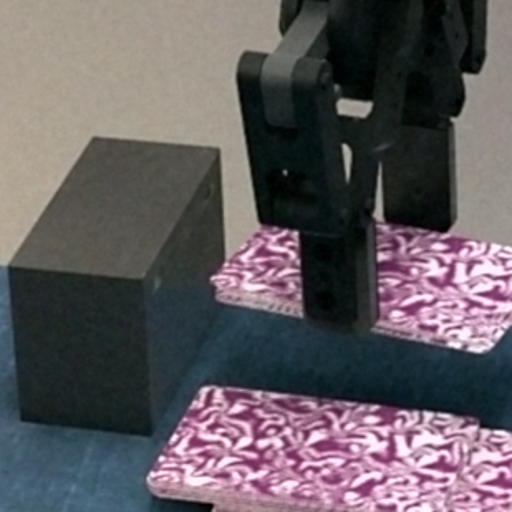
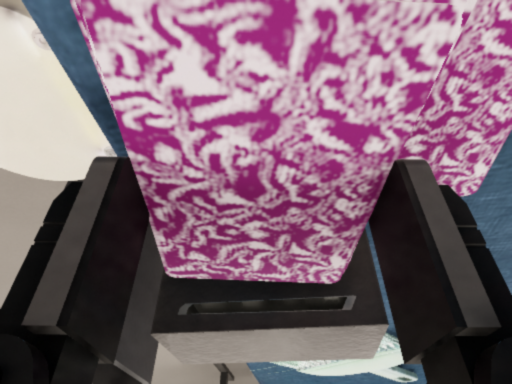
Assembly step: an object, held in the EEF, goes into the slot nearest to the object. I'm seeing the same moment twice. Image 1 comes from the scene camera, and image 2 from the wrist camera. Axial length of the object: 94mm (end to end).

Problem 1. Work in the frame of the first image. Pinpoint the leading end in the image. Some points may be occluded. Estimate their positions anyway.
(243, 247)
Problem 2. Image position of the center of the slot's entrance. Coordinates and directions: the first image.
(184, 235)
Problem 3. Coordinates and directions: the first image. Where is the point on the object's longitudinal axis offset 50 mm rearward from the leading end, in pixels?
(394, 277)
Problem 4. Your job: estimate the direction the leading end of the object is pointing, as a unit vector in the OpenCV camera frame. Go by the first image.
[-0.88, -0.20, 0.44]
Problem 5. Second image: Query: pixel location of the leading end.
(257, 277)
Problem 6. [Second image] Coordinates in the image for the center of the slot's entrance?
(265, 306)
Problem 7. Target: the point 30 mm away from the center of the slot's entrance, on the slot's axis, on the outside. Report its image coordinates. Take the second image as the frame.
(254, 268)
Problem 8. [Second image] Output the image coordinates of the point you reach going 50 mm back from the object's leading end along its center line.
(261, 173)
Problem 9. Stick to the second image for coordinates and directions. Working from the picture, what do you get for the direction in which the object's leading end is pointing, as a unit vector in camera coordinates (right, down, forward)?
[-0.01, 0.67, 0.75]
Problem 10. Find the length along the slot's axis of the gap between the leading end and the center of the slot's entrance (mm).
19 mm
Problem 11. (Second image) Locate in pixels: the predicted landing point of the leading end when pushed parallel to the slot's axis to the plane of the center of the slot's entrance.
(264, 300)
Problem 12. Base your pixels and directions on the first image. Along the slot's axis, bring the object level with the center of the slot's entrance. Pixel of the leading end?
(184, 241)
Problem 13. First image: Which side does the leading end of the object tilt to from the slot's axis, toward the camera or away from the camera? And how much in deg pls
away, 6 degrees
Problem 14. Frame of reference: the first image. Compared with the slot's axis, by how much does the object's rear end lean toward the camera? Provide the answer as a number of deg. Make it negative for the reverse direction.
+6
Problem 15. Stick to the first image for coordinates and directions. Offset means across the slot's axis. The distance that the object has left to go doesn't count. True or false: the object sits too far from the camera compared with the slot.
True
